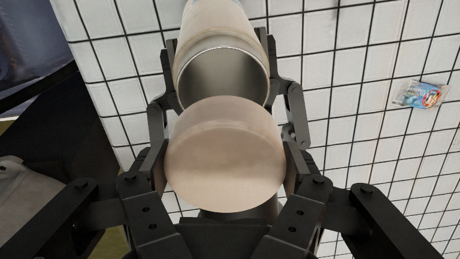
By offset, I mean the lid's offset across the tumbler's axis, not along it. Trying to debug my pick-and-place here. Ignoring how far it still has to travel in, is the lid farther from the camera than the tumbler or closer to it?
Farther

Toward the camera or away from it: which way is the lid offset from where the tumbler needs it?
Away

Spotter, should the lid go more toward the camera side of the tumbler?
Yes

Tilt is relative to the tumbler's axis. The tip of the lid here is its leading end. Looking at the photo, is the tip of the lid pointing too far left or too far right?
It's pointing too far right.

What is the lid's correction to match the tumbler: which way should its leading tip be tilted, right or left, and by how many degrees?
Left, 5 degrees

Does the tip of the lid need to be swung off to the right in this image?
No.
